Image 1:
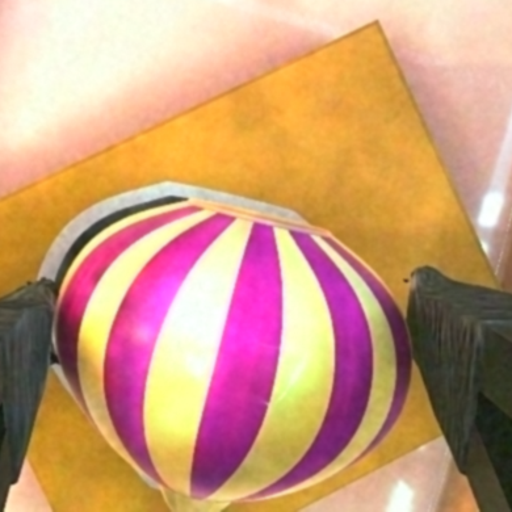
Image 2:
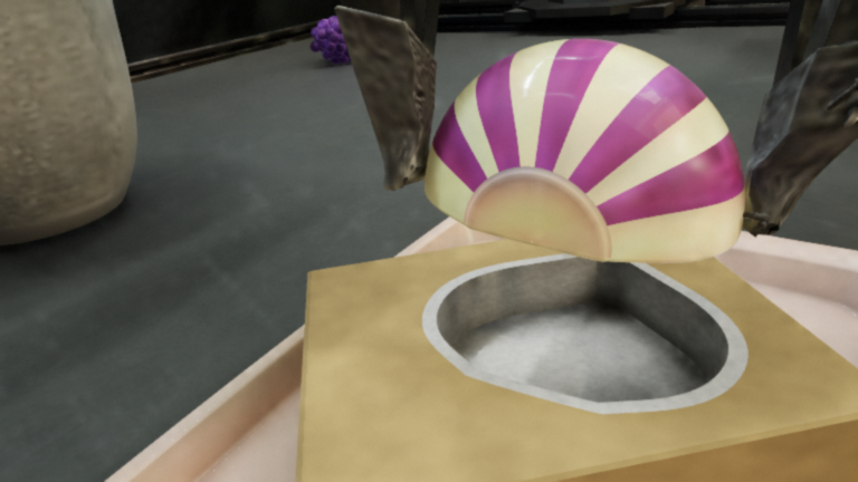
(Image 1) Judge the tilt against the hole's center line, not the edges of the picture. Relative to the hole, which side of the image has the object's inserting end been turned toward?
Right
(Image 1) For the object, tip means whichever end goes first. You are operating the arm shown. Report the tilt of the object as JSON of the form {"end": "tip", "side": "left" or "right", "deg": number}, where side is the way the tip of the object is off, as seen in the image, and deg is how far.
{"end": "tip", "side": "right", "deg": 7}
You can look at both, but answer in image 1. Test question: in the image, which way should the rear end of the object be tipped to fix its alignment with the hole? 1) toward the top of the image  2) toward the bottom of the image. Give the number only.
1
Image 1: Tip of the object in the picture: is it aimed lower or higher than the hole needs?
higher
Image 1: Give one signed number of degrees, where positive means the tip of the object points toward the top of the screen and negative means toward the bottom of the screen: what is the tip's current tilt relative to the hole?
3
